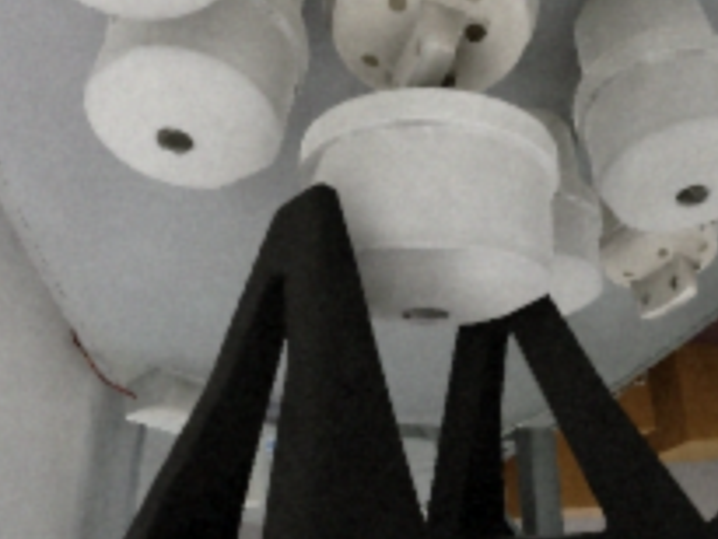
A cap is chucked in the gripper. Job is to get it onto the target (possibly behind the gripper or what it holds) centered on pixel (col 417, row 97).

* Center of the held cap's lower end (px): [429, 161]
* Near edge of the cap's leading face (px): [431, 86]
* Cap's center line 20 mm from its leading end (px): [427, 256]
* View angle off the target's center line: 46 deg
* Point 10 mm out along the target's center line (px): [416, 136]
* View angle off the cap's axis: 61 deg
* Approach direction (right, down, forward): [-0.05, -0.78, 0.62]
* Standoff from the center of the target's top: 8 mm
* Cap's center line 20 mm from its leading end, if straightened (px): [428, 248]
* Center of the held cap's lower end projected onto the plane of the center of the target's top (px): [429, 130]
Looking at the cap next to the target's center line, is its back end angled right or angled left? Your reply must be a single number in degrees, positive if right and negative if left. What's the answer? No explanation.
-1
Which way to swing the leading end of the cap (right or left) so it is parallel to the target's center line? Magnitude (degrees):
1 deg left
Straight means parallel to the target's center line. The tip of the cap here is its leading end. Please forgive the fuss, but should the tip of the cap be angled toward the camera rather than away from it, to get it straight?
No
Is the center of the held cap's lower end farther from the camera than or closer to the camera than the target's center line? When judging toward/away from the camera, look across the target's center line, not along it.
Farther
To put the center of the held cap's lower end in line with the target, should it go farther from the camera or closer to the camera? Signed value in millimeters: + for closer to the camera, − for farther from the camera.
9
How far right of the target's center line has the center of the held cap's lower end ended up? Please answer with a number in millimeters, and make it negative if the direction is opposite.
2
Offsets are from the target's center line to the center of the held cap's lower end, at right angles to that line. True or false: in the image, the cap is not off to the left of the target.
True
